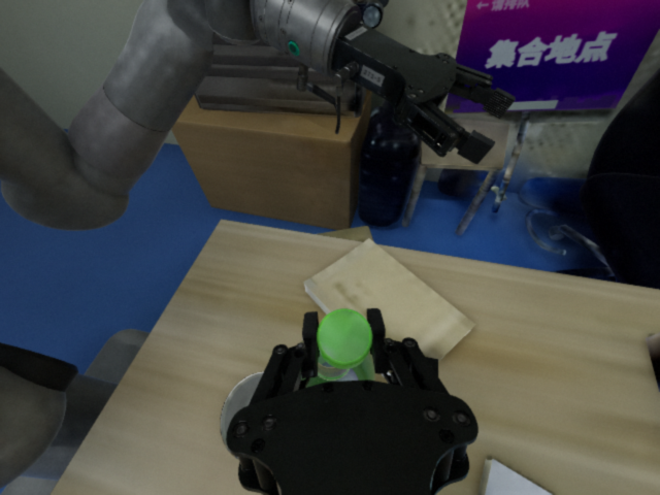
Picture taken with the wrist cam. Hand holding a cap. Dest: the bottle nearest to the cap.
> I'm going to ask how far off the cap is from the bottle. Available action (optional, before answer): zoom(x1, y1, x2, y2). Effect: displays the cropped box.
zoom(280, 270, 420, 410)
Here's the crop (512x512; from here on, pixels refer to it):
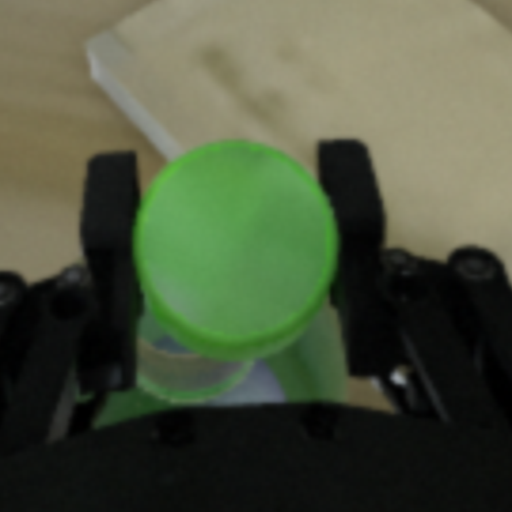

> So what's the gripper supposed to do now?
Tilt the cap's tail end 8° farther from the camera, pivoting on its lower end. Shift the cap 0.78 cm left and 0.19 cm closer to the camera. Then guide it straight on.
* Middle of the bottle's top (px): [185, 284]
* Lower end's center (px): [233, 259]
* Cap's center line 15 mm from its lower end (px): [232, 239]
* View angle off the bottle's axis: 18°
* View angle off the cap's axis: 10°
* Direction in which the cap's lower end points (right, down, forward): [0.05, 0.47, 0.88]
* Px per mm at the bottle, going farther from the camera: 6.3
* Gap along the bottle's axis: 0.49 cm
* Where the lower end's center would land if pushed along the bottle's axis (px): [233, 269]
